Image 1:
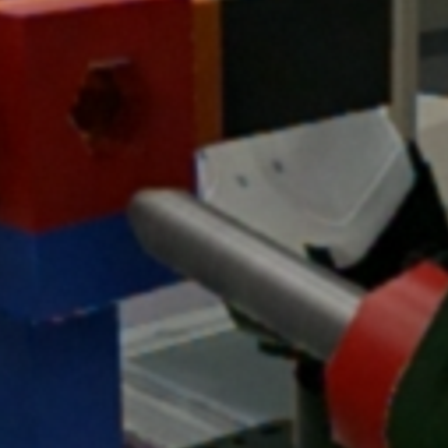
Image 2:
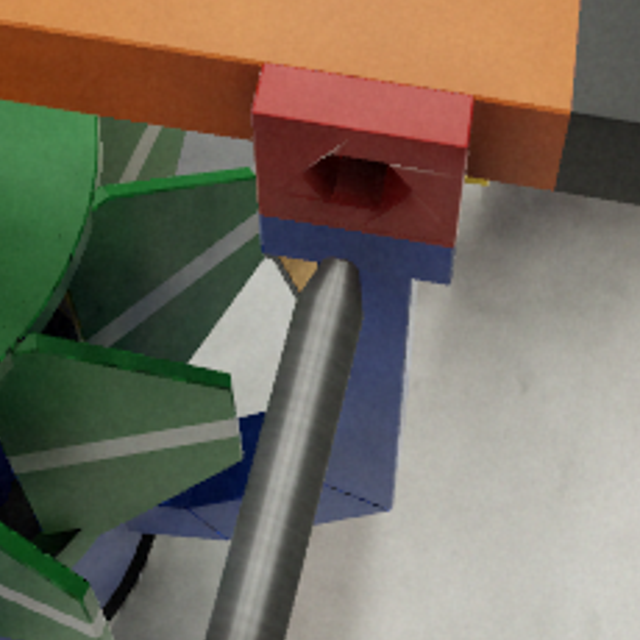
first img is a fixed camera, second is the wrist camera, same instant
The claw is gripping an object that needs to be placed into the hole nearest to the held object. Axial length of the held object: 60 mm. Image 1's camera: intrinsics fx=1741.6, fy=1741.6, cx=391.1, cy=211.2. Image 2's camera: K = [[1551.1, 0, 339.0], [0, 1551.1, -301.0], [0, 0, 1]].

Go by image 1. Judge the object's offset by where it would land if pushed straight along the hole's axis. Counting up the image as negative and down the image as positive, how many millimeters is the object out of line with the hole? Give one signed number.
+7.4 mm

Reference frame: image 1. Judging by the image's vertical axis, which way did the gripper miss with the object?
Down

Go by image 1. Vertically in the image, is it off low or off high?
Low

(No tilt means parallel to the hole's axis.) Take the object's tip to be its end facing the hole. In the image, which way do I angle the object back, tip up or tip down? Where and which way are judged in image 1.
Tip down

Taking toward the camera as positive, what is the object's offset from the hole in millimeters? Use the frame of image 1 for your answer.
-2.3 mm
